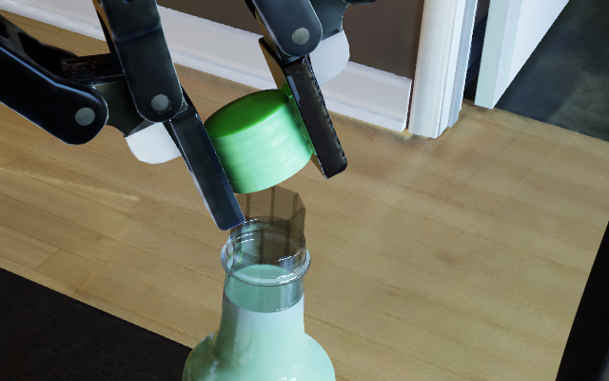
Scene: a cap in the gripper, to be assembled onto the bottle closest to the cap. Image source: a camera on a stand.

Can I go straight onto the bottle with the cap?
No. Tilt the cap's tail end 26 degrees right and 8 degrees towards the camera, pivoting on its bottom. Then guide it straight on.
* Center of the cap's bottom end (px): (269, 168)
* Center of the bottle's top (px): (268, 204)
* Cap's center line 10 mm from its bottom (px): (254, 136)
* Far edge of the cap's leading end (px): (272, 148)
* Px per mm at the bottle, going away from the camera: 2.0
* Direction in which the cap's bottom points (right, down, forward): [0.38, 0.84, 0.40]
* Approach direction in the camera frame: [-0.06, 0.84, 0.55]
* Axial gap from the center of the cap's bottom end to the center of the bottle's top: 11.9 mm
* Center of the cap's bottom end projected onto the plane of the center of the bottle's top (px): (267, 204)
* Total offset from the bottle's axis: 0.3 mm
